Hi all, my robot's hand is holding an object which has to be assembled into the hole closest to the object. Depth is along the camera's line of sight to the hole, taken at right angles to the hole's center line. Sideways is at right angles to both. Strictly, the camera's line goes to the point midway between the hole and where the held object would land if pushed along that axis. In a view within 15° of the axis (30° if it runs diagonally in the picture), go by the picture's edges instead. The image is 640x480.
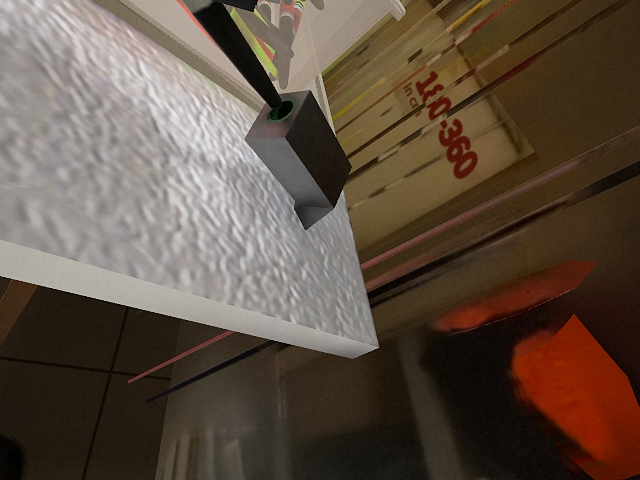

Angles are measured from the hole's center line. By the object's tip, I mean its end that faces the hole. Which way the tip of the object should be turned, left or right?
It should be turned to the left.

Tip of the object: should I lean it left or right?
Left.

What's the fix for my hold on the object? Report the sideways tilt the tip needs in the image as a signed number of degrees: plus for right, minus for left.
-3°

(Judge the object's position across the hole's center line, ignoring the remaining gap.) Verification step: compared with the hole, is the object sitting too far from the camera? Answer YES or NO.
YES

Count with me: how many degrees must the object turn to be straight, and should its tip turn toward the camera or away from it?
3 degrees, toward the camera.
